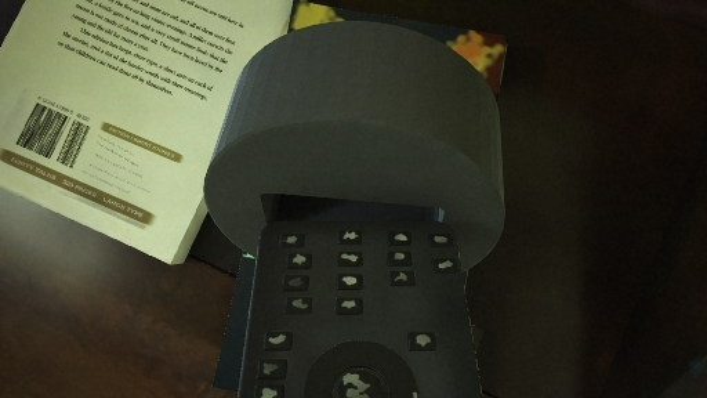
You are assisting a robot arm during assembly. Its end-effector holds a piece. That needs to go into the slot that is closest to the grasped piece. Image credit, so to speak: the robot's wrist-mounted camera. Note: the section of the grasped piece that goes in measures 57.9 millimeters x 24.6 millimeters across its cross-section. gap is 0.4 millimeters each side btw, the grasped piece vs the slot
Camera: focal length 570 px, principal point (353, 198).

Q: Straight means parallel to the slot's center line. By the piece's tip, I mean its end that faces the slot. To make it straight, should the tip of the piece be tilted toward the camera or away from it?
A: The tip should be tilted 8° toward the camera.

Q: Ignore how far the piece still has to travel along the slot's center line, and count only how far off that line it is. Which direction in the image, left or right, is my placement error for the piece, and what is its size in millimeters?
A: Right, 2.7 mm

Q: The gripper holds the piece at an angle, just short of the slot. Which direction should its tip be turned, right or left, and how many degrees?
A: Right, 6 degrees

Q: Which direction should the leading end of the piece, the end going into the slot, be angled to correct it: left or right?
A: right

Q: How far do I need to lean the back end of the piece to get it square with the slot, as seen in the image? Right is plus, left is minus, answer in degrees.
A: -6°

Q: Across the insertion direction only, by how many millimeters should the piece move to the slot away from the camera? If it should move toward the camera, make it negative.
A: +5.3 mm

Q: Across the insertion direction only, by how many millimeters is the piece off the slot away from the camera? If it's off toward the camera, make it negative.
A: -5.3 mm

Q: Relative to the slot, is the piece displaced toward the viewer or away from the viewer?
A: Toward the viewer
